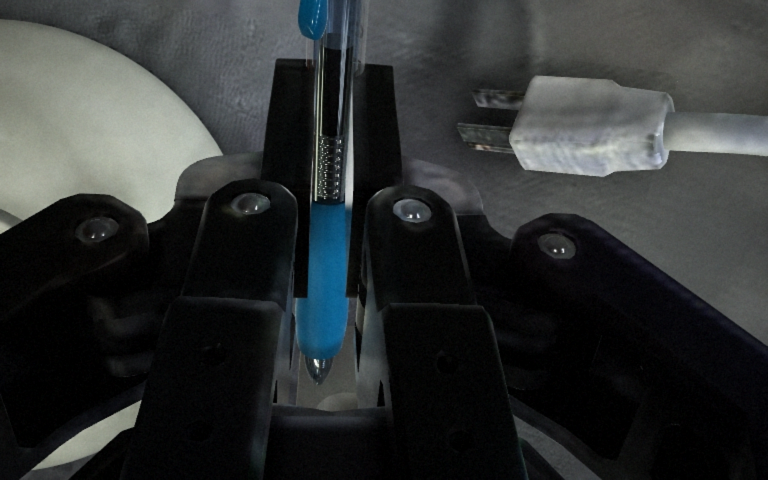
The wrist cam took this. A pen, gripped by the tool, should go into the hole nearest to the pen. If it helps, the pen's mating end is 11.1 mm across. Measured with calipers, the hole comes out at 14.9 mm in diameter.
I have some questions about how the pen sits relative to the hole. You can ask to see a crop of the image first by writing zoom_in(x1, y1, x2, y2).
zoom_in(160, 230, 410, 480)
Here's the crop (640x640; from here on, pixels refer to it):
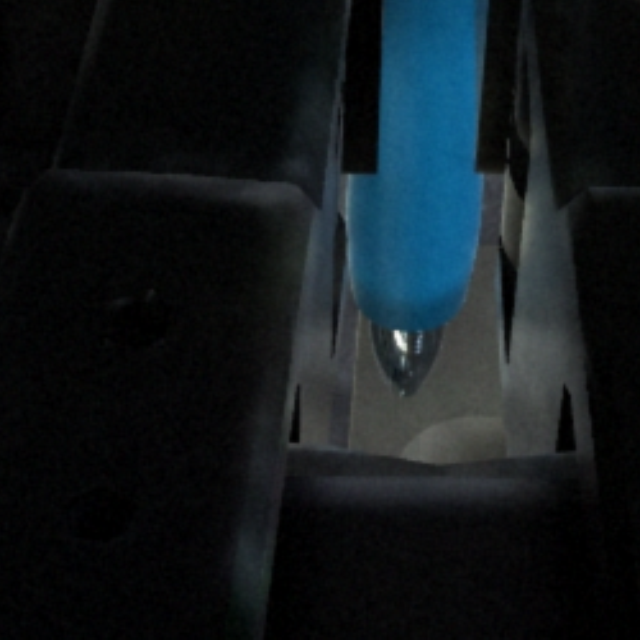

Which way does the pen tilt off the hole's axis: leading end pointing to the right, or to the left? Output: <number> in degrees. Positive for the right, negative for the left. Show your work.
Leading end at x=404, y=384
30 mm back along its center line: x=416, y=137
If it were straight, that would be at x=411, y=113
The difference has a component of 6.2 px to the right
At about 12.52 px/mm, that's 6.2 / 12.52 = 0.5 mm
Its tail end leans asin(0.5 / 30) = 1° that way, so its leading end points to the left
=> -1

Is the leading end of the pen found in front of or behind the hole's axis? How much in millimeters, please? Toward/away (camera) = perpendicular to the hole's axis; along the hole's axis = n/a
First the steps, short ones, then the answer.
Leading end at x=404, y=384, hole at x=480, y=476
Gap along the axis ≈ 5.9 mm
Pushed straight in, it lands at x=403, y=432
Its miss has a component of 41.7 px away from the viewer
Scale that way ≈ 8.21 px/mm
Offset = 41.7 / 8.21 = 5.1 mm
=> 5.1 mm behind

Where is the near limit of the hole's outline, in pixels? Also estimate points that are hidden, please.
x=478, y=541

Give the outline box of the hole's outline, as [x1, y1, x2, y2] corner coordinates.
[395, 415, 564, 541]

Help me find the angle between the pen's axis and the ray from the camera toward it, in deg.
40

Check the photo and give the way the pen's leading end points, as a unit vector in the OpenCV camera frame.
[-0.08, 0.76, 0.64]

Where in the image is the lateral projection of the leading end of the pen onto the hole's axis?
x=482, y=428

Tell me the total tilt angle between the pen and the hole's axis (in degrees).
6
